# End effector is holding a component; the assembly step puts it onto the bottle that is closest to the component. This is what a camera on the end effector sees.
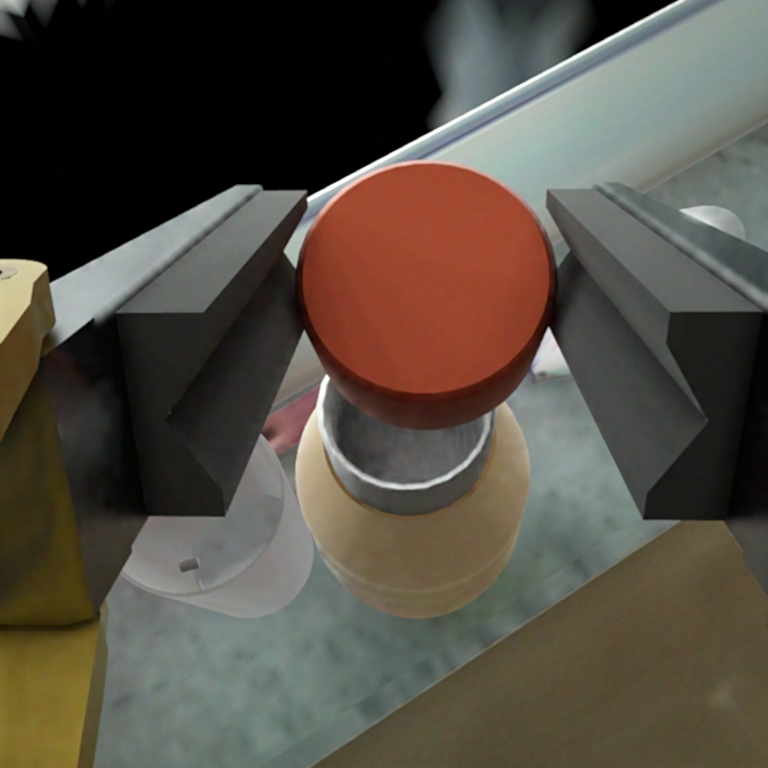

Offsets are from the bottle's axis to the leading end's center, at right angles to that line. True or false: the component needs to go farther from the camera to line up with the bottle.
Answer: False

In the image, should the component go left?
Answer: Yes

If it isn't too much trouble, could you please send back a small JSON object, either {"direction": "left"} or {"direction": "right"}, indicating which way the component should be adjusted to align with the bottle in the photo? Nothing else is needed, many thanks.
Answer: {"direction": "left"}

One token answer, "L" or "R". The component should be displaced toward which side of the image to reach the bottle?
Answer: L

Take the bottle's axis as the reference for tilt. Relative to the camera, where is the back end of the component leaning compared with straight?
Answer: Toward the camera

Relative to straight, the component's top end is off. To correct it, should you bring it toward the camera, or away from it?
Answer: away

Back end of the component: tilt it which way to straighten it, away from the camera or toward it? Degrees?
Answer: Away from the camera, 8°
